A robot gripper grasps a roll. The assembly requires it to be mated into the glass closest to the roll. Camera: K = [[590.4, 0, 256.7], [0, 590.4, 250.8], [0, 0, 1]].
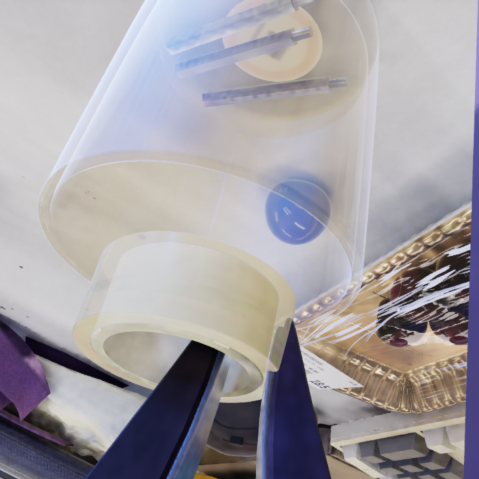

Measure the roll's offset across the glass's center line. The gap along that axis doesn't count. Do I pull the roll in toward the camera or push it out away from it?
Push it out away from the camera, 17 mm.
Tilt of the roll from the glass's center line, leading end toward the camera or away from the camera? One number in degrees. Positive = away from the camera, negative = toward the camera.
-1
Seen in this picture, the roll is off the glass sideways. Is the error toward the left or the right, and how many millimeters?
Toward the right, 1 mm
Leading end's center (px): (198, 287)
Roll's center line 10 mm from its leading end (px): (185, 330)
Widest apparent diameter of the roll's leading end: 201 px
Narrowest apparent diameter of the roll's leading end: 90 px
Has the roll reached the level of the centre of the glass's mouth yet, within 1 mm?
No
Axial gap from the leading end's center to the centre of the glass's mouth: 15 mm
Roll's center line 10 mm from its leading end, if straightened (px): (186, 330)
